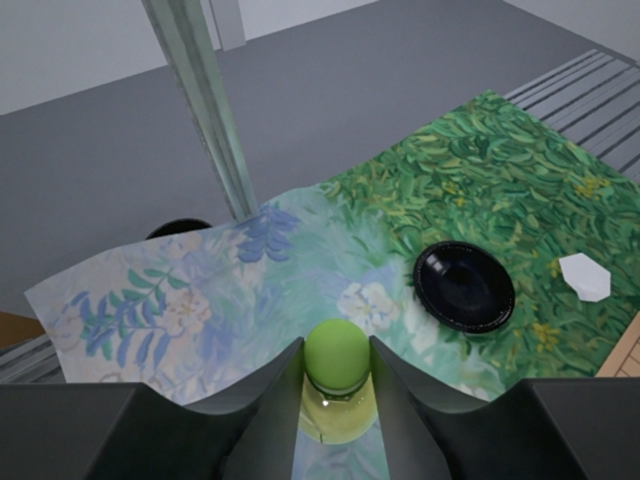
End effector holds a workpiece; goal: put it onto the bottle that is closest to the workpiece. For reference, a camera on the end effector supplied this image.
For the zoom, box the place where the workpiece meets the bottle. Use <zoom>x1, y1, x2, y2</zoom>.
<zoom>270, 290, 420, 440</zoom>
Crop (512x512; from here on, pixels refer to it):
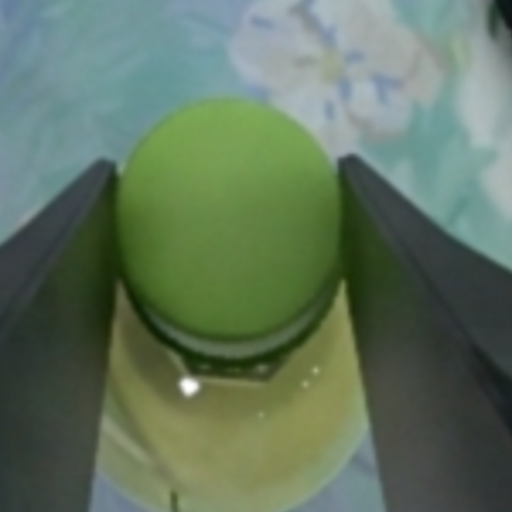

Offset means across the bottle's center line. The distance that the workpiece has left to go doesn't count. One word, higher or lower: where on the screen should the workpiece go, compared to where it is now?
lower

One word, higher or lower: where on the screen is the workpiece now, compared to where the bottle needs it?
higher

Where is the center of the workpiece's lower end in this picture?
[230, 239]

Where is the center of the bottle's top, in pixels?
[233, 280]

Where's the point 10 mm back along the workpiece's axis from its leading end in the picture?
[229, 226]

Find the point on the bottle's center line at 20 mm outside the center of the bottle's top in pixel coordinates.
[244, 259]

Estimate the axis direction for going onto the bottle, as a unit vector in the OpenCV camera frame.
[-0.01, 0.51, 0.86]

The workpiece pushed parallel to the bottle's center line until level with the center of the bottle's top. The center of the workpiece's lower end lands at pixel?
[229, 243]

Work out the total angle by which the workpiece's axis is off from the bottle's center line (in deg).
4
